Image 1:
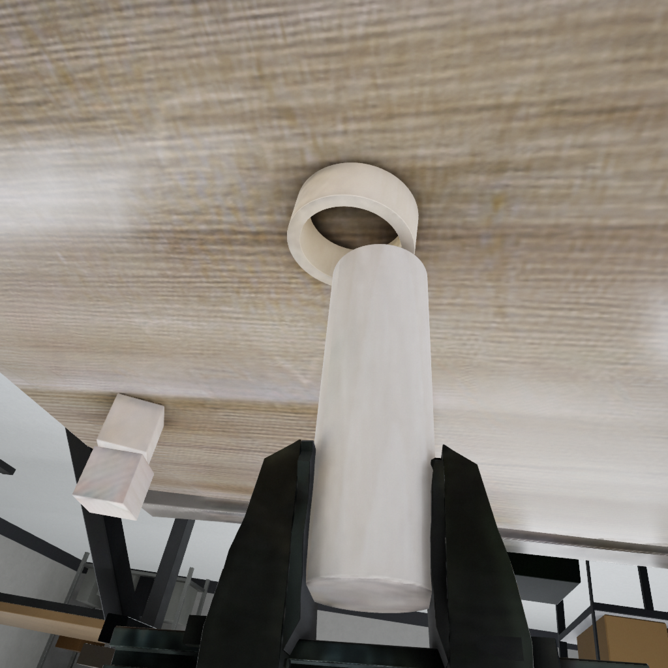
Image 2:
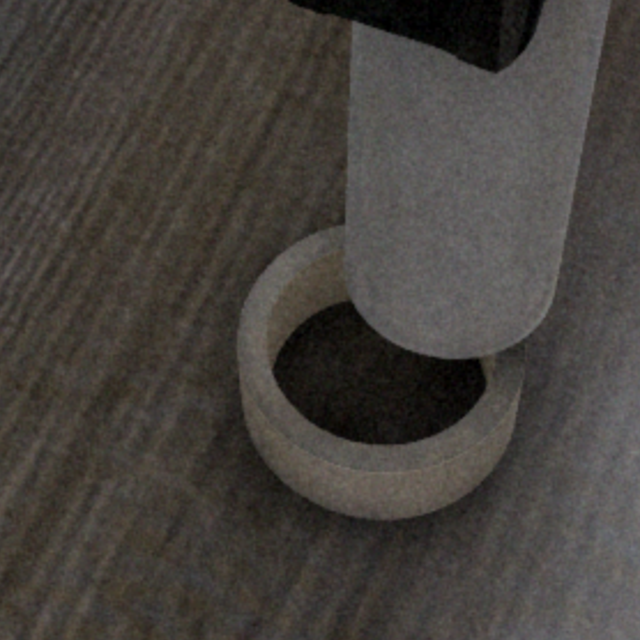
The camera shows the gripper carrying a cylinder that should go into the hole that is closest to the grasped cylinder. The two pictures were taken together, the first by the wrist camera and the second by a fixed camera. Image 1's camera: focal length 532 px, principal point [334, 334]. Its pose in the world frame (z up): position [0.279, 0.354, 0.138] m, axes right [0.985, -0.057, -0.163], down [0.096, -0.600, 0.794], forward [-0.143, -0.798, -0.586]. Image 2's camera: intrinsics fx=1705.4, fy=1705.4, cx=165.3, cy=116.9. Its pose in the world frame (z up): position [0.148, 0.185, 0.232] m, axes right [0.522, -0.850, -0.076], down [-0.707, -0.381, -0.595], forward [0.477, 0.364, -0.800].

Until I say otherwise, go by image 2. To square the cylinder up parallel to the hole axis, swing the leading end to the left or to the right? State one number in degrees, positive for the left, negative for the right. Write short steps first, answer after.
Leading end at [448, 273]
30 mm back along its center line: [464, 132]
If it were straight, that would be at [462, 149]
The difference has a component of 1.1 px to the right
At about 7.96 px/mm, that's 1.1 / 7.96 = 0.1 mm
Its back end leans asin(0.1 / 30) = 0° that way
Answer: 0
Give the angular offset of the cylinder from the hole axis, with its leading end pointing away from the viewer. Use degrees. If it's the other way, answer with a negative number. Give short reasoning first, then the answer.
Leading end at [448, 273]
30 mm back along its center line: [464, 132]
If it were straight, that would be at [462, 149]
The difference has a component of 17.6 px away from the viewer
At about 6.35 px/mm, that's 17.6 / 6.35 = 2.8 mm
Its back end leans asin(2.8 / 30) = 5° that way, so its leading end points toward the viewer
Answer: -5
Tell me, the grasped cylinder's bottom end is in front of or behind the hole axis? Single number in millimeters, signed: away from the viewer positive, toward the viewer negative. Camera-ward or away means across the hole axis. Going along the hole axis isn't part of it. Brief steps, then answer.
Image 2: leading end at [448, 273], hole at [380, 340]
Image 1: leading end at [379, 278], hole at [349, 247]
Let g be the gap along the axis, d the offset away from image 2's camera, and s the offset to the right in image 2
s ≈ 8.8 mm
In image 2 it looks 10.0 mm out along the axis: 0.49 g + 0.87 d - 0.03 s = 10.0
In image 1 it looks 7.5 mm out along the axis: 0.7 g - 0.39 d + 0.59 s = 7.5
Solving: g = 7.5 mm, d = 7.6 mm
Answer: 7.6
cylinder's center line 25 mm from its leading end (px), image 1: [377, 341]
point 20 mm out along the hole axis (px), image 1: [340, 294]
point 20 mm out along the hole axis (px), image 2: [384, 266]
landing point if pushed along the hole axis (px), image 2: [445, 300]
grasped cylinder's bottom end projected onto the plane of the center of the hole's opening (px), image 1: [382, 261]
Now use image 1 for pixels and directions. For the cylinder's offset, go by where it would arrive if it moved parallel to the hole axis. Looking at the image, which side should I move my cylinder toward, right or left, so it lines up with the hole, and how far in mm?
Left, 11.0 mm
